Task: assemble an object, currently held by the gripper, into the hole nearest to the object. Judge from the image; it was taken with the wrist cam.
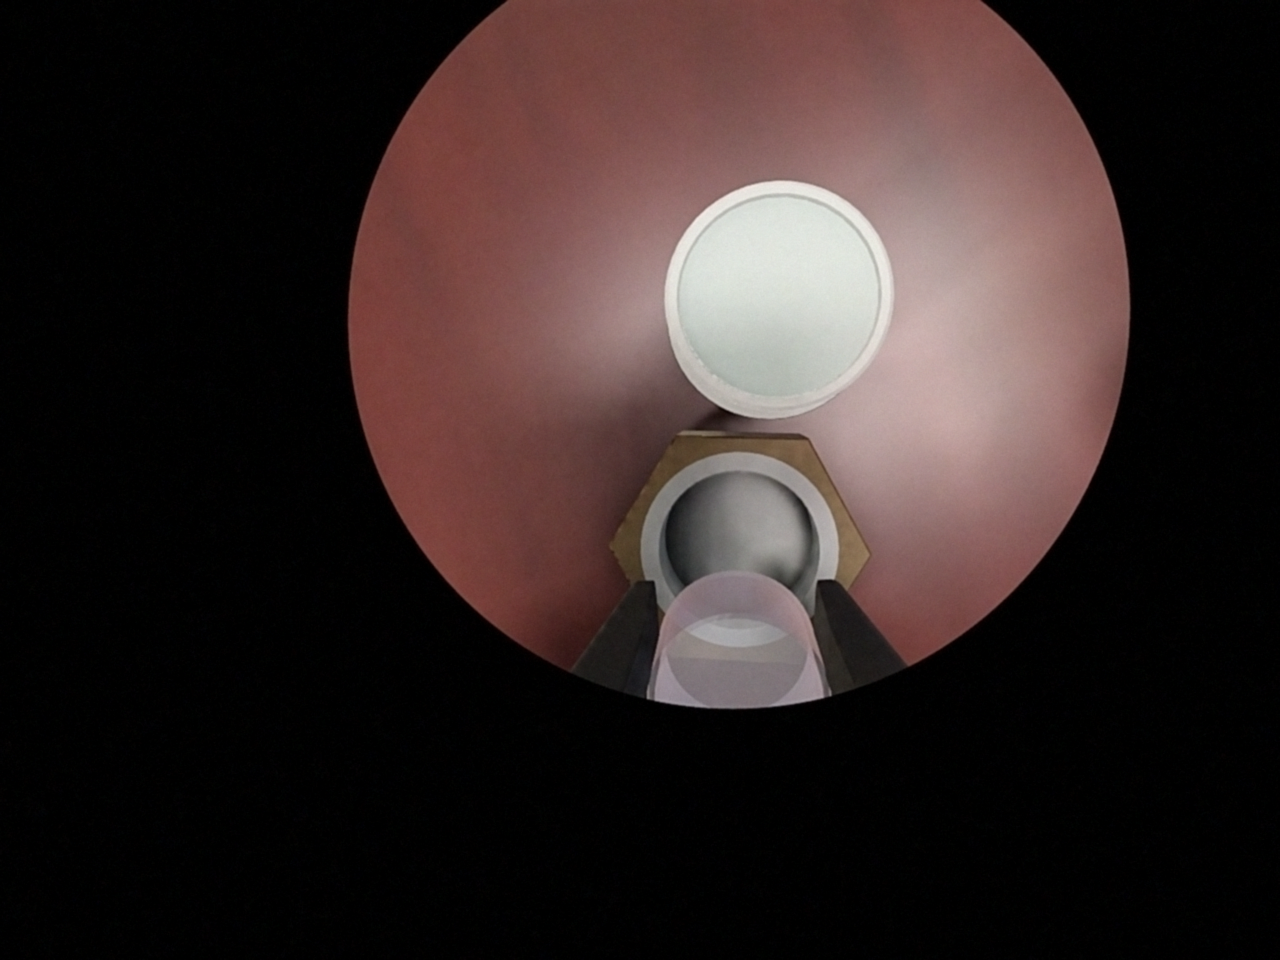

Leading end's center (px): (736, 645)
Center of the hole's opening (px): (738, 550)
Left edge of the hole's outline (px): (658, 549)
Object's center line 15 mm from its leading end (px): (737, 677)
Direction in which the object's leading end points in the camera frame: [0.09, -0.14, 0.99]

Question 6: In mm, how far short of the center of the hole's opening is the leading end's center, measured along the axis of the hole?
Unclear from nearly end-on: roughly 0 to 17 mm. A look from the side would settle it.
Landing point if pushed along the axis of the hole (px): (736, 630)
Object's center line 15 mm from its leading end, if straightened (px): (736, 672)
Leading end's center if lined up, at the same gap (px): (738, 559)

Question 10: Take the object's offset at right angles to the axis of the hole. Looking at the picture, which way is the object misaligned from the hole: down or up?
Down

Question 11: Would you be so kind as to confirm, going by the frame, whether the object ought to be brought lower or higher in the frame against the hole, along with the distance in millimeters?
Higher, 14.0 mm

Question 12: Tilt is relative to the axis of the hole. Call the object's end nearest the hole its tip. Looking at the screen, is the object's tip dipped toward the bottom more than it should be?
No
